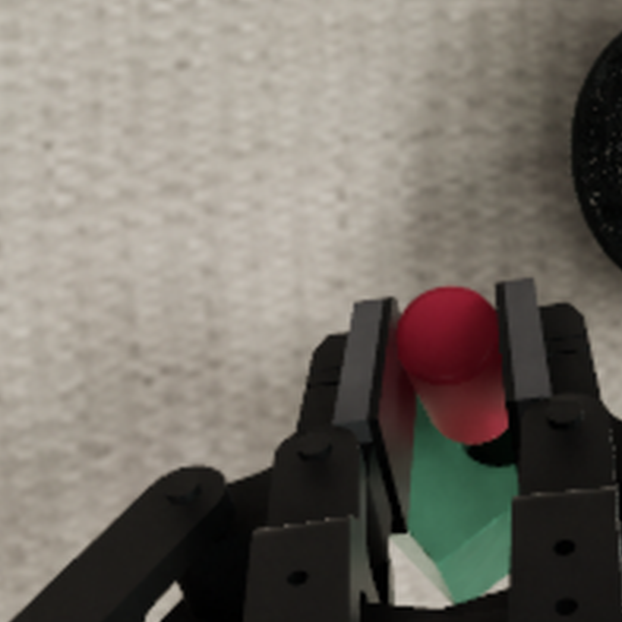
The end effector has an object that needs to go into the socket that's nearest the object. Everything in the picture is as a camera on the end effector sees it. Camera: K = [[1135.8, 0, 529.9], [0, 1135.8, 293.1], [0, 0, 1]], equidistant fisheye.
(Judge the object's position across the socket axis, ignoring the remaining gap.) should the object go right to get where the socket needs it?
yes
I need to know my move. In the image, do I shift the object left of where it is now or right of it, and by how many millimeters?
Right of it, 4 mm
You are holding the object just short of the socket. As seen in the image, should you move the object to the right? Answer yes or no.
Yes
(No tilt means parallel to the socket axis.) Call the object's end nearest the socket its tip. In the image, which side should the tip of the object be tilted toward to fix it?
Left
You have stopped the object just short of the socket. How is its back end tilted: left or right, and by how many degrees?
Left, 2°
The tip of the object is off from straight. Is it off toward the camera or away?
away
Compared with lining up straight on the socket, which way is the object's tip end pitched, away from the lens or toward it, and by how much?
Away from the lens, 4°
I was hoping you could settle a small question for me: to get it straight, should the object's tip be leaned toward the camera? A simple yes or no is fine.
Yes
